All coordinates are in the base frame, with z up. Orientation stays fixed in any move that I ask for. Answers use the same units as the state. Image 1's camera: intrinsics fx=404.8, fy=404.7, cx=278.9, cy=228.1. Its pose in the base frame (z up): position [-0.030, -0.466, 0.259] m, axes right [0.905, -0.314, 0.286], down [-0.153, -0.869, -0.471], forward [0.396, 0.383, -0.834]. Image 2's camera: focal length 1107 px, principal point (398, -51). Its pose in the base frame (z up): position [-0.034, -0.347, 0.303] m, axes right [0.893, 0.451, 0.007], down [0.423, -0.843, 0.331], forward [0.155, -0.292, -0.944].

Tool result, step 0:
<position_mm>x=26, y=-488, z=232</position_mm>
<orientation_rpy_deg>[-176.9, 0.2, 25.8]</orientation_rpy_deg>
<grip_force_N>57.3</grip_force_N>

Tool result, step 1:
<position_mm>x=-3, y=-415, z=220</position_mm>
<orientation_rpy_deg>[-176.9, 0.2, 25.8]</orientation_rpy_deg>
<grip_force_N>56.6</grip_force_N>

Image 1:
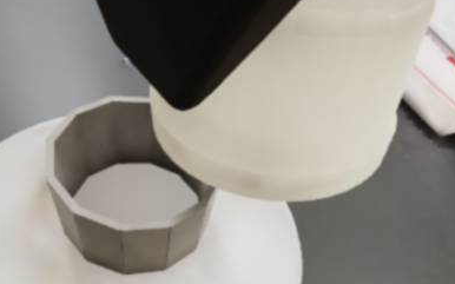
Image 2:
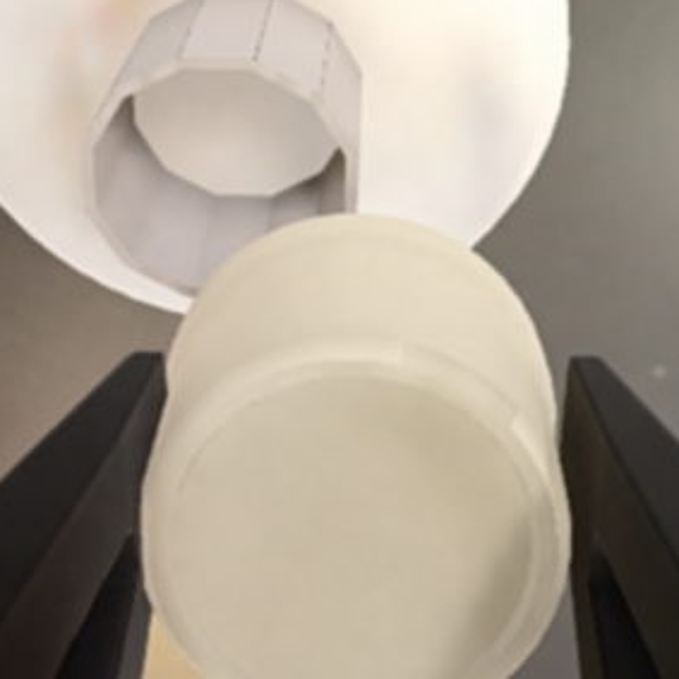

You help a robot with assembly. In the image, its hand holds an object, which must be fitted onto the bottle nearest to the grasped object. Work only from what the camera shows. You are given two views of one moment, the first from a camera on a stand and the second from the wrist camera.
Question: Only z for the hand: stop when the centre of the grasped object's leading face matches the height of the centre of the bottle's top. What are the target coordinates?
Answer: x=-3, y=-415, z=204

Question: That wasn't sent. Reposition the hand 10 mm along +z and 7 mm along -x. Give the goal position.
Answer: x=-10, y=-415, z=230
